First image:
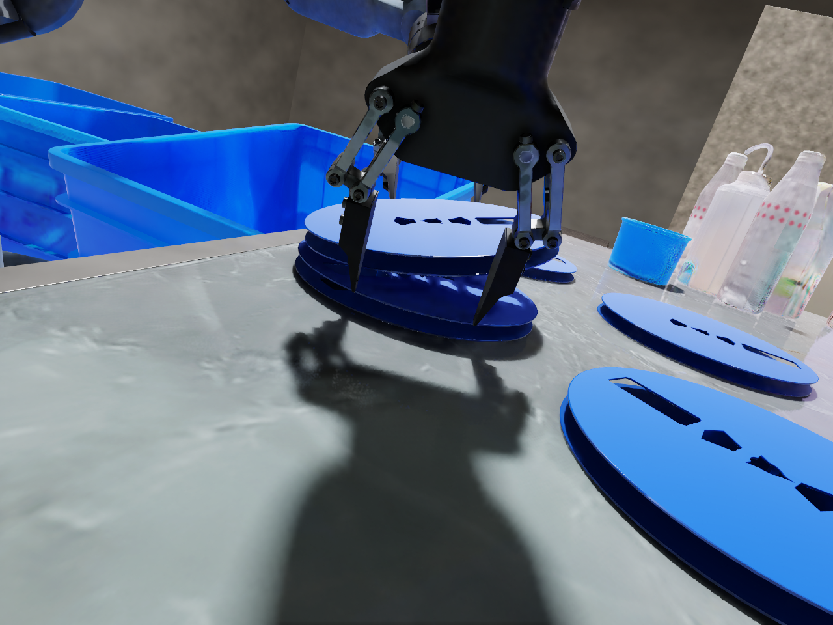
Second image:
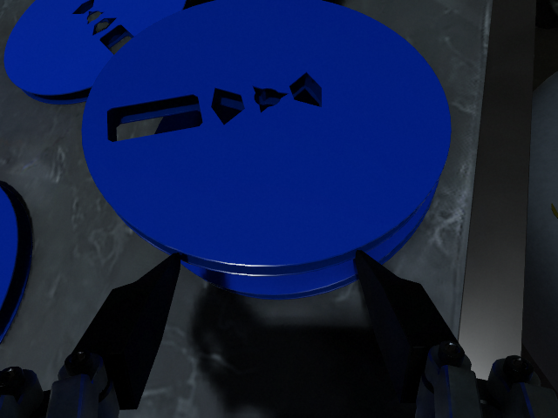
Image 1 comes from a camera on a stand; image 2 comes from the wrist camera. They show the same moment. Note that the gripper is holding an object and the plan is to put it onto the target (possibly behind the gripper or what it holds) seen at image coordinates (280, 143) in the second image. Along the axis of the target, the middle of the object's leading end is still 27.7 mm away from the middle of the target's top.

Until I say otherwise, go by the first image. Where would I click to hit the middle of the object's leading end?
(431, 237)

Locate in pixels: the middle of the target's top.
(420, 273)

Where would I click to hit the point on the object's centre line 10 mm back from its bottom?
(432, 223)

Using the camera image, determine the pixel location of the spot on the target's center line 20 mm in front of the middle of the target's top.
(427, 247)

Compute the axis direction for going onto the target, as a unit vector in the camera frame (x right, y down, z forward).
[-0.26, 0.91, 0.32]

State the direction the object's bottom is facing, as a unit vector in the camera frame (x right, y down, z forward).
[-0.04, 0.92, 0.38]

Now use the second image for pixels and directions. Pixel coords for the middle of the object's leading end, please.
(268, 114)

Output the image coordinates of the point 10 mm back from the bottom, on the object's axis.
(267, 99)

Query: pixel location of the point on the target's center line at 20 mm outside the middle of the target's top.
(272, 122)

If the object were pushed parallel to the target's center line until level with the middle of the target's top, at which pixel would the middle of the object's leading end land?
(279, 144)

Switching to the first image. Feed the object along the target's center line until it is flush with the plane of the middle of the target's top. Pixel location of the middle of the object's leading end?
(421, 273)

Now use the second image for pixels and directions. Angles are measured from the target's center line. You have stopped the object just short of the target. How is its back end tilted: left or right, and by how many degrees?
Right, 14°

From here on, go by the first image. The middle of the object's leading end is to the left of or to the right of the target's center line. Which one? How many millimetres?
Right, 1 mm
